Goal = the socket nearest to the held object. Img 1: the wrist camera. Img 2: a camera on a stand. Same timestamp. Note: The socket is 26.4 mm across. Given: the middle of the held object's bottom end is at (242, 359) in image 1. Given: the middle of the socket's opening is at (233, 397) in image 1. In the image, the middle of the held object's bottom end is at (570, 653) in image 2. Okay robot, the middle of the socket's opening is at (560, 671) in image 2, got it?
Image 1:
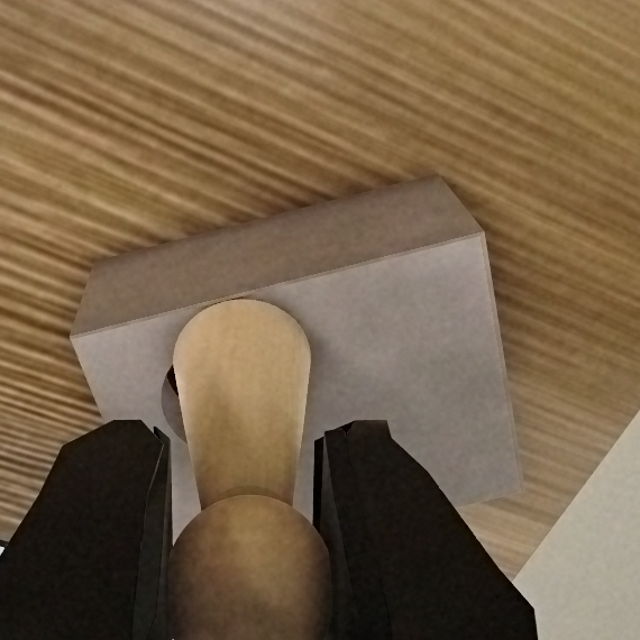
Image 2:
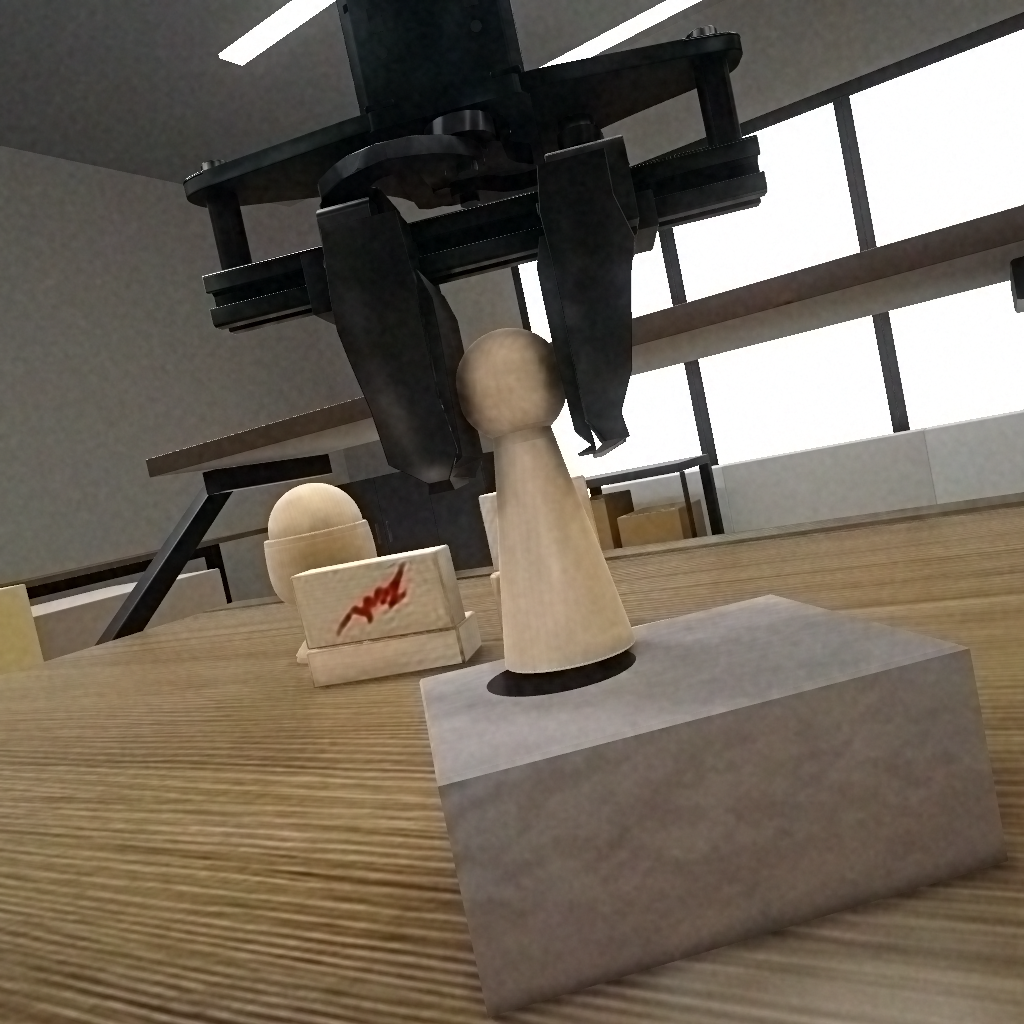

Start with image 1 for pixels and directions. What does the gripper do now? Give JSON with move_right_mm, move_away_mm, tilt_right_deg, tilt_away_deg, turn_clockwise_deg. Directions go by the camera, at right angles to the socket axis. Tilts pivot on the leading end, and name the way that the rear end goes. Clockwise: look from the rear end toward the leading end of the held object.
{"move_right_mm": -1.8, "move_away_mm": 8.6, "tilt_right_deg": 1, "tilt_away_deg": 1, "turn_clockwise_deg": 0}
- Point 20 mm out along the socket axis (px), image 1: (236, 472)
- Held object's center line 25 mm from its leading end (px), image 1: (245, 450)
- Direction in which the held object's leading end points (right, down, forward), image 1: [-0.05, -0.36, 0.93]
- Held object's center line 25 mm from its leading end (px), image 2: (541, 520)
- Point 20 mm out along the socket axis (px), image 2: (537, 559)
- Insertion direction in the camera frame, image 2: [0.20, 0.98, 0.05]
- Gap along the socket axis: 0.08 cm
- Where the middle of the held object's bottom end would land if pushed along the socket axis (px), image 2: (571, 657)
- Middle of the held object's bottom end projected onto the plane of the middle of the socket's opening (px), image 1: (242, 357)

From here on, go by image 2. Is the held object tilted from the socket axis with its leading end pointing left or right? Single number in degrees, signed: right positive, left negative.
1
